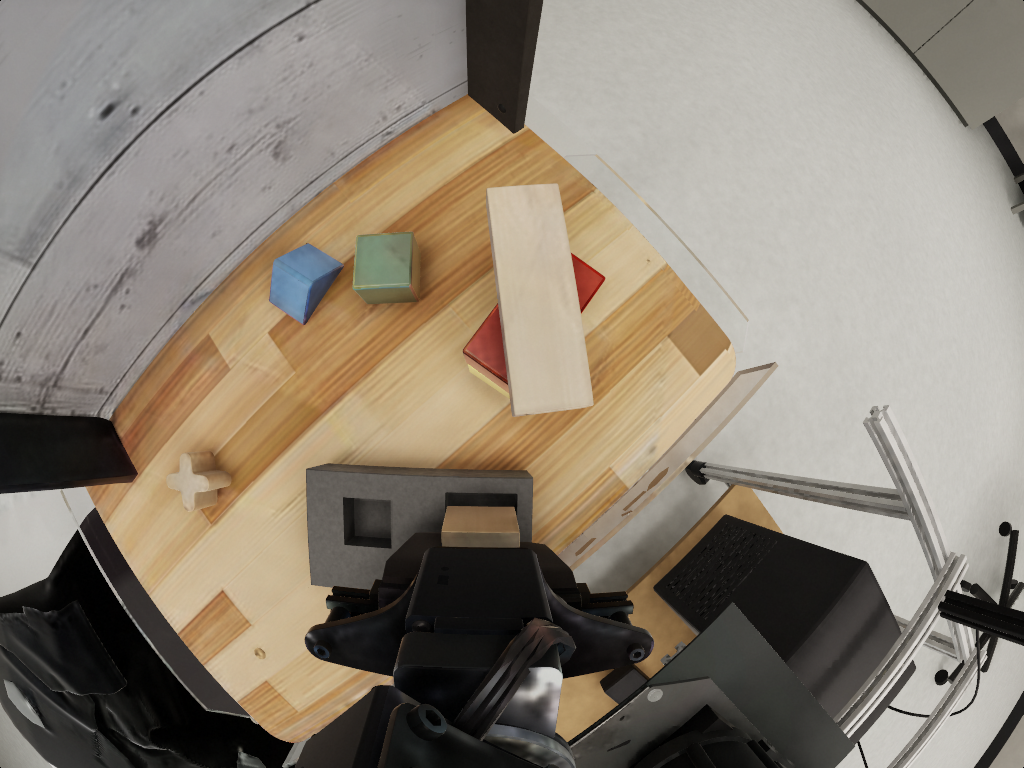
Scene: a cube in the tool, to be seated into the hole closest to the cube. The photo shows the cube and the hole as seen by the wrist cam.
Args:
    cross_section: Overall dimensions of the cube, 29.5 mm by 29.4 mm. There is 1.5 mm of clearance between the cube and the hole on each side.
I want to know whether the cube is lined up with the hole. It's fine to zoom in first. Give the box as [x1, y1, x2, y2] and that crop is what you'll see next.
[400, 450, 550, 600]
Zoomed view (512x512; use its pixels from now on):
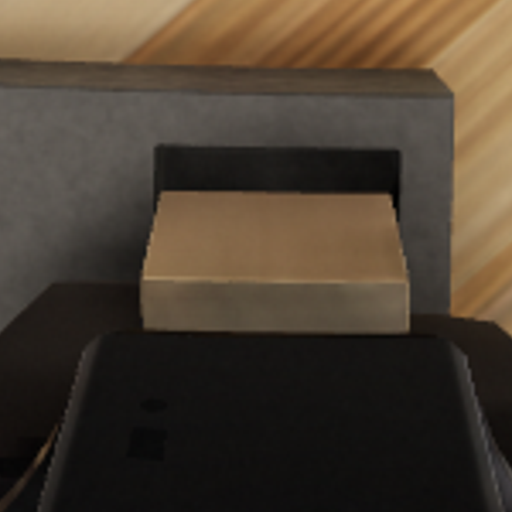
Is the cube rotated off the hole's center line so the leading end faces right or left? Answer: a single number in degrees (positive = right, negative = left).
0
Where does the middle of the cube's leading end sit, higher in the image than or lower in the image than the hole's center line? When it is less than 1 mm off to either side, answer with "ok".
Lower
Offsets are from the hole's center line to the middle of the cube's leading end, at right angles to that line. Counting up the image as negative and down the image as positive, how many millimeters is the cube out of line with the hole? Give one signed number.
+3.1 mm
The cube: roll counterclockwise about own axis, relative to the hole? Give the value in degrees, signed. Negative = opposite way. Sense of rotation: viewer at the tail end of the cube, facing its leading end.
0
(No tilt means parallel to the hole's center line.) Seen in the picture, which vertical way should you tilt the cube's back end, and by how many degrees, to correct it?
Up, 8°
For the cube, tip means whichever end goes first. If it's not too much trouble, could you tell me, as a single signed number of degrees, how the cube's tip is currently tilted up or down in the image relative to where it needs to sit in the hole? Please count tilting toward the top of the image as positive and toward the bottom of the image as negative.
+8°
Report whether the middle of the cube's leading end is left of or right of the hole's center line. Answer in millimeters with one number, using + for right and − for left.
-0.2
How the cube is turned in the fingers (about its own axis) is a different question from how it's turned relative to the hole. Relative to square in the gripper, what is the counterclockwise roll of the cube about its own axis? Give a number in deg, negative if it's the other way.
+1
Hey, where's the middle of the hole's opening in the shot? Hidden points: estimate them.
[276, 267]
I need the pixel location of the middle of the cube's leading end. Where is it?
[275, 296]
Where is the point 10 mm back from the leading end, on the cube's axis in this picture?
[274, 327]
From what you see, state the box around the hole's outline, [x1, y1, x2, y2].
[154, 144, 401, 383]
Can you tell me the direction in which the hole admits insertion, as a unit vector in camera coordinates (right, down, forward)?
[-0.06, 0.09, 0.99]
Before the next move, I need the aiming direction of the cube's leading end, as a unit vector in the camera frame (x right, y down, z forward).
[-0.07, -0.06, 1.00]
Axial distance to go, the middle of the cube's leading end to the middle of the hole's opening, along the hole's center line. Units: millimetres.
Hard to tell when looking along the axis: roughly 0 to 15 mm. A look from the side would settle it.
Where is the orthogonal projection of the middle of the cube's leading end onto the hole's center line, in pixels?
[276, 273]
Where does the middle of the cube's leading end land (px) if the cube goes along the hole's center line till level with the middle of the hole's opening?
[275, 289]
